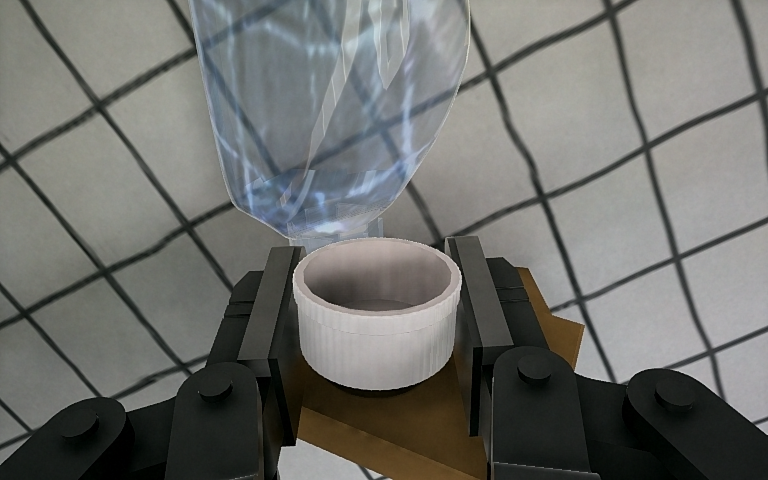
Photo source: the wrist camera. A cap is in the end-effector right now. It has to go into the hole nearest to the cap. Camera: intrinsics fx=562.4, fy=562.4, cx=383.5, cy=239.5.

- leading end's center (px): [377, 343]
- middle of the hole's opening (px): [376, 345]
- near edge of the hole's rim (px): [375, 398]
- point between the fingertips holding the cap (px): [377, 291]
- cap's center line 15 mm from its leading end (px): [377, 278]
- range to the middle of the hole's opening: 14.6 cm
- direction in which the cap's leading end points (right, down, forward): [-0.01, 0.91, 0.42]
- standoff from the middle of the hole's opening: 23.0 mm
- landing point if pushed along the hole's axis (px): [376, 410]
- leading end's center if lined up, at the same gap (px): [376, 279]

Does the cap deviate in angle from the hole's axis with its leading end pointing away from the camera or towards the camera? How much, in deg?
towards, 14°

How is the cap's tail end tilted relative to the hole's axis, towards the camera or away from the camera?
away

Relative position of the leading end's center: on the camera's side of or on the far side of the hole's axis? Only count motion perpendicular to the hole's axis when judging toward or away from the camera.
camera's side

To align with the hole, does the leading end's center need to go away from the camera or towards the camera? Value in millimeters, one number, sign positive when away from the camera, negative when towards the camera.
+19.2
